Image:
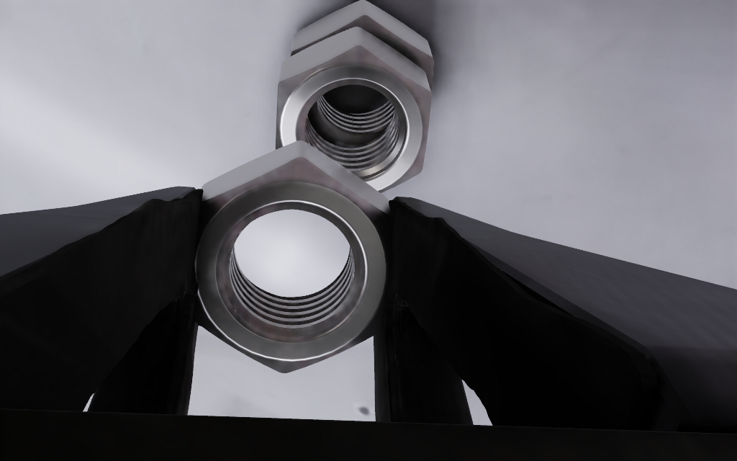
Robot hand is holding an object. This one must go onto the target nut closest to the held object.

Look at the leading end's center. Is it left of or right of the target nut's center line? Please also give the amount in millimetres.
left, 8 mm
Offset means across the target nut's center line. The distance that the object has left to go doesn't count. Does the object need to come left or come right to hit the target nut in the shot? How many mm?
Right, 8 mm
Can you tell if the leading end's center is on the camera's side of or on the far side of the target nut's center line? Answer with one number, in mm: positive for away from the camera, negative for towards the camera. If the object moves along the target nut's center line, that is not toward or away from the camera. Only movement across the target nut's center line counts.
+3
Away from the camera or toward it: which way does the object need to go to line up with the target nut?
toward
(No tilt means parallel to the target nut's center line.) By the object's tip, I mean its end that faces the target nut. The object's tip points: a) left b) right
a
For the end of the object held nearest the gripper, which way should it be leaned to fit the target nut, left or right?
left
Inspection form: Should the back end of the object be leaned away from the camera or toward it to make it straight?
The back end should be leaned 12° away from the camera.
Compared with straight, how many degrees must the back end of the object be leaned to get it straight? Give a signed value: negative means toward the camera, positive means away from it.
+12°
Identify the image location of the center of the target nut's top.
[351, 131]
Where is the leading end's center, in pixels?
[292, 240]
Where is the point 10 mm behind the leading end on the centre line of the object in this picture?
[292, 267]
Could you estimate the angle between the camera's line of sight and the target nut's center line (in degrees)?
23 degrees
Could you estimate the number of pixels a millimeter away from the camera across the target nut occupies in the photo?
6.0
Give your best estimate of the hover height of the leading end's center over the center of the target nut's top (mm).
28 mm
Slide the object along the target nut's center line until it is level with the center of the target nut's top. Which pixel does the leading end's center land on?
[299, 151]
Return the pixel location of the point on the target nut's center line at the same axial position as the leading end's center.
[355, 218]
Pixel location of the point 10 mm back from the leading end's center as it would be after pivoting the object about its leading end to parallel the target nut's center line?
[289, 283]
